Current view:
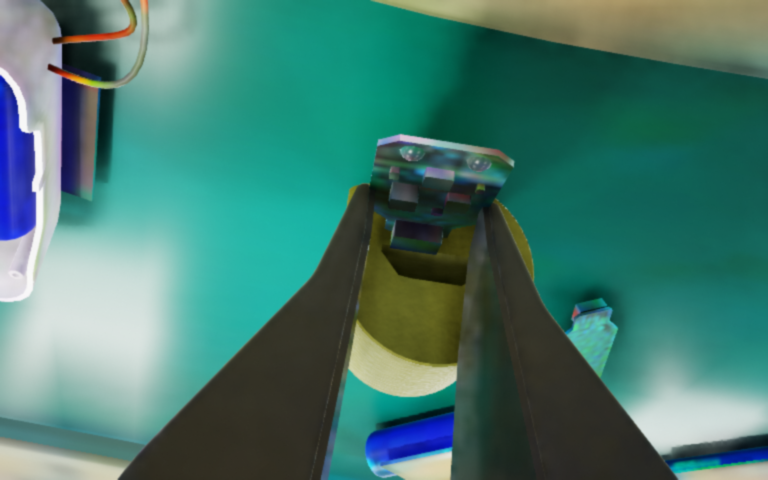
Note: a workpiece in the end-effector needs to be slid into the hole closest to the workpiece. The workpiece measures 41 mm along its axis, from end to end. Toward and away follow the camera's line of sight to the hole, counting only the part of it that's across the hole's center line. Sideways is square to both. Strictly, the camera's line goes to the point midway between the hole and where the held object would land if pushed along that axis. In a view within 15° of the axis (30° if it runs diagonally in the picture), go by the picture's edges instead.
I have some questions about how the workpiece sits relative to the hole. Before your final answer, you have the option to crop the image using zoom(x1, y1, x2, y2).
zoom(330, 120, 580, 370)
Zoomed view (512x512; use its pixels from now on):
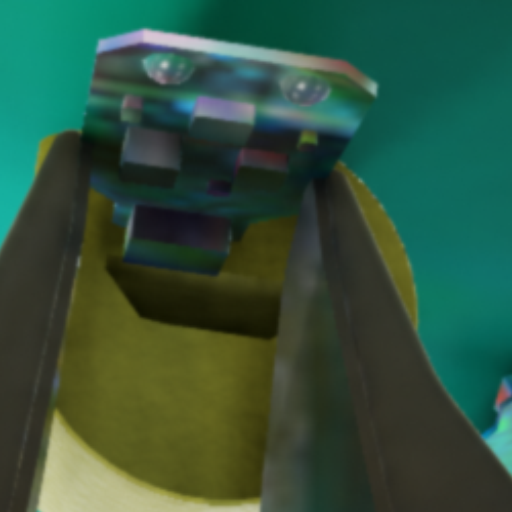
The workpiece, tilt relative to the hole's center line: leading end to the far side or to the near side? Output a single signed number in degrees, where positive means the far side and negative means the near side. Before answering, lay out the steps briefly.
If it were straight, the workpiece would be seen about 19° from end-on
It's seen about 19° from end-on
Its back end leans 19 - 19 = 0°
=> 0
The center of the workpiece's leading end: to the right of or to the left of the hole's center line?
Left
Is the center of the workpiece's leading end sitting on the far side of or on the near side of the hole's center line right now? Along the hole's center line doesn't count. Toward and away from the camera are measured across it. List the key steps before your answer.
Leading end at (172, 248), hole at (221, 302)
Gap along the axis ≈ 0.7 mm
Pushed straight in, it lands at (171, 250)
Its miss has a component of 23.8 px to the far side
Scale that way ≈ 10.26 px/mm
Offset = 23.8 / 10.26 = 2.3 mm
=> Far side
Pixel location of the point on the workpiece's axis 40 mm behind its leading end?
(240, 75)
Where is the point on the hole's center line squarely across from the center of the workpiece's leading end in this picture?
(222, 300)
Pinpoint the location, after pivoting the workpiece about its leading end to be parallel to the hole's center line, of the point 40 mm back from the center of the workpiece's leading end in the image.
(245, 83)
